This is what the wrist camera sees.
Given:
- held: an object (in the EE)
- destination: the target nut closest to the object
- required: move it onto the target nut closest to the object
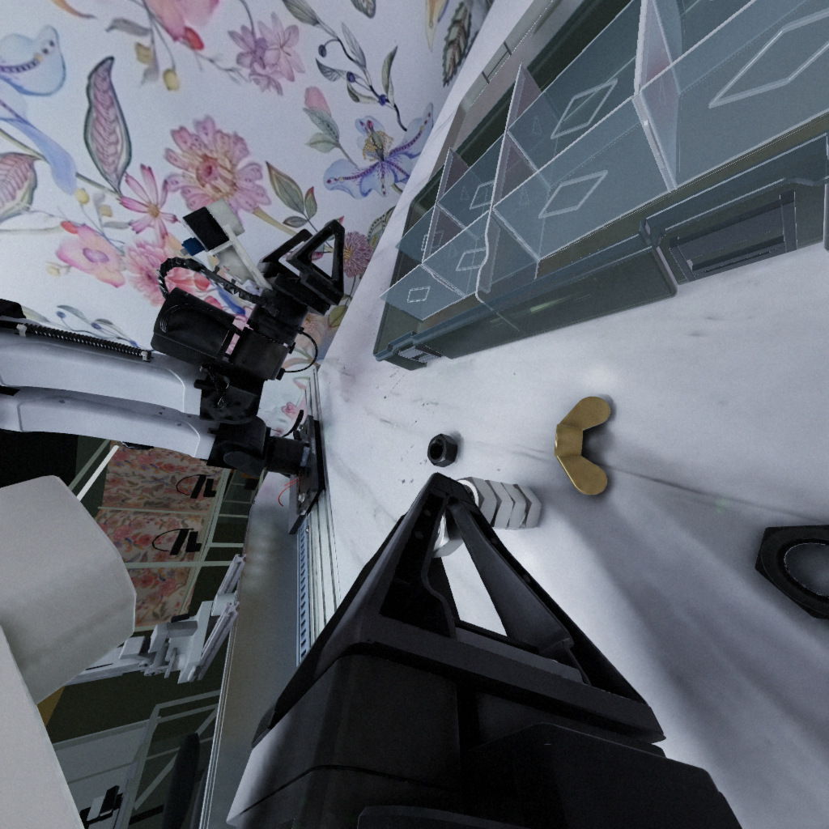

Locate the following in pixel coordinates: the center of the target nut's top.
(461, 501)
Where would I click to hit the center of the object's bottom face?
(447, 521)
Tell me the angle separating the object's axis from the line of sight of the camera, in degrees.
47°
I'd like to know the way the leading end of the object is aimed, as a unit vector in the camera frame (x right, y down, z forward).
[0.80, 0.18, 0.57]
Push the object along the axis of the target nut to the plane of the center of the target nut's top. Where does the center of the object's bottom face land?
(470, 523)
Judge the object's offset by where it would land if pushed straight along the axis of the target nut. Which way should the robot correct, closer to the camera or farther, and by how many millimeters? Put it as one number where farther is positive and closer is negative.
+6.6 mm
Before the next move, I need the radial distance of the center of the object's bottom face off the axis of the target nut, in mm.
11.7 mm
